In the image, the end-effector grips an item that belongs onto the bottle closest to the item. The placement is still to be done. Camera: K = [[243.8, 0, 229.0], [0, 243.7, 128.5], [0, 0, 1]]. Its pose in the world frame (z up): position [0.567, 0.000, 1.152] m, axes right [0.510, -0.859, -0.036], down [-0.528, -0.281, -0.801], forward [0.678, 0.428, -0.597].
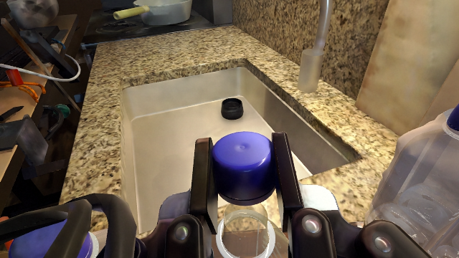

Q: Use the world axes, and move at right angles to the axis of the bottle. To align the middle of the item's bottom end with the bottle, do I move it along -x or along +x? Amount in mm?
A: 5.0 mm -x
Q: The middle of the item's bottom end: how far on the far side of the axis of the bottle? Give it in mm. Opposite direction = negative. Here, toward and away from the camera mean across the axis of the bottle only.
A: 5.7
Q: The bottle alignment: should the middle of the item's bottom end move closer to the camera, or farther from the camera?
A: Closer
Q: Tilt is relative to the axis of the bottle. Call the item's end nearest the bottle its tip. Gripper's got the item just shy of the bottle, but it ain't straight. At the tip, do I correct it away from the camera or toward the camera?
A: Away
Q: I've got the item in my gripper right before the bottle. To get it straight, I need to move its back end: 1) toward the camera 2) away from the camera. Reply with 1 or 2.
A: 1
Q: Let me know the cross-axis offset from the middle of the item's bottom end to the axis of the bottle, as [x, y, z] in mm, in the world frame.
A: [-5.0, -2.6, 0.0]
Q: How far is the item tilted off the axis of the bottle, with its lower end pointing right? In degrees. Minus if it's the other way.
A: 4
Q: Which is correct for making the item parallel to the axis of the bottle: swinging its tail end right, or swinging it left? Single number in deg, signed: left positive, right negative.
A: -4
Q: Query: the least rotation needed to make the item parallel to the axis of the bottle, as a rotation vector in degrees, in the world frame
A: [5, -1, 0]
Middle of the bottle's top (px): x=245, y=215
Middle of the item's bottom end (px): x=245, y=182
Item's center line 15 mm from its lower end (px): x=243, y=158
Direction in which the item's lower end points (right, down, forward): [0.10, 0.84, 0.54]
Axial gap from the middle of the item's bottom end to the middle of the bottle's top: 19.1 mm
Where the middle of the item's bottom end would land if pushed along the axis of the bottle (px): x=245, y=206
